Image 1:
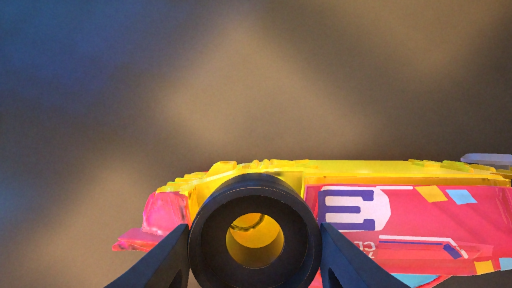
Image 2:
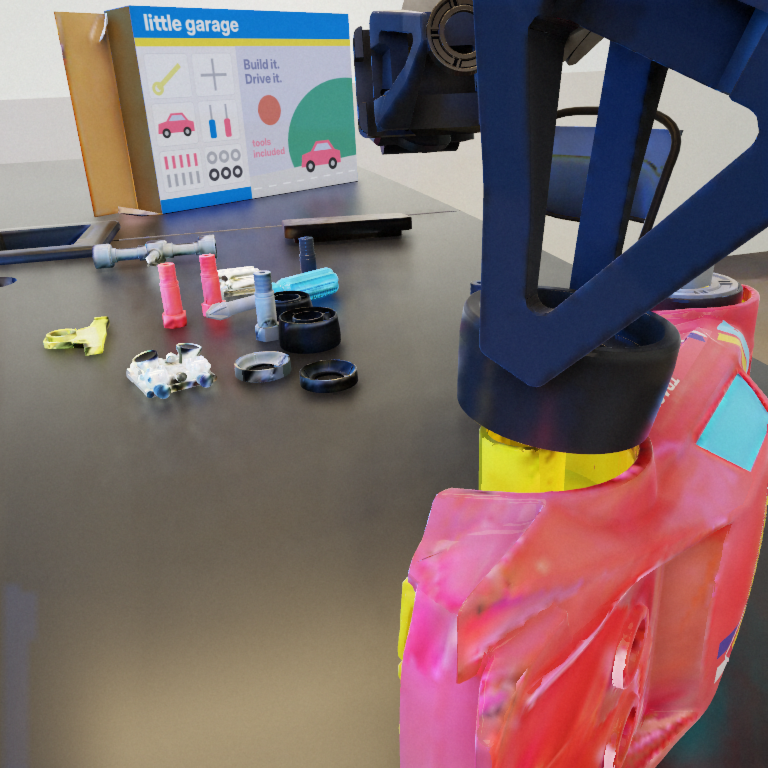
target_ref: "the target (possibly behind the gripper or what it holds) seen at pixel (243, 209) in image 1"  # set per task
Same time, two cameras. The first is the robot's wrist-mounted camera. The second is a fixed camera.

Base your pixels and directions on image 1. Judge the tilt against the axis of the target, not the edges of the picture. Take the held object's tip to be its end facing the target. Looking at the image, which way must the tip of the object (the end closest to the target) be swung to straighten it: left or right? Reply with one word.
right

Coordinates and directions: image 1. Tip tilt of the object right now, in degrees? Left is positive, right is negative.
+6°

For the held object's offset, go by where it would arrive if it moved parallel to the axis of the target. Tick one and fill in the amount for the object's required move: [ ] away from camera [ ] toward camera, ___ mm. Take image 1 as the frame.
Toward camera, 2.9 mm

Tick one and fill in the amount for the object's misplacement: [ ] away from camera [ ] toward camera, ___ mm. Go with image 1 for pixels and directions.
Away from camera, 2.9 mm

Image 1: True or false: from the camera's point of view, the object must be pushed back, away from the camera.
False

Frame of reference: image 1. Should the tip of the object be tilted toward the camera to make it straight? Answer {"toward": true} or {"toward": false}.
{"toward": false}

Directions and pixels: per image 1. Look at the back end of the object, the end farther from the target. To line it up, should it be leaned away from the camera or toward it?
Toward it

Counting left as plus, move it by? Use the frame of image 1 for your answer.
6.5 mm

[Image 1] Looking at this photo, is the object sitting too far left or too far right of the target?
It's sitting too far right.

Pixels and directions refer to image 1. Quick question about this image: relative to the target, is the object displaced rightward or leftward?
It's displaced rightward.
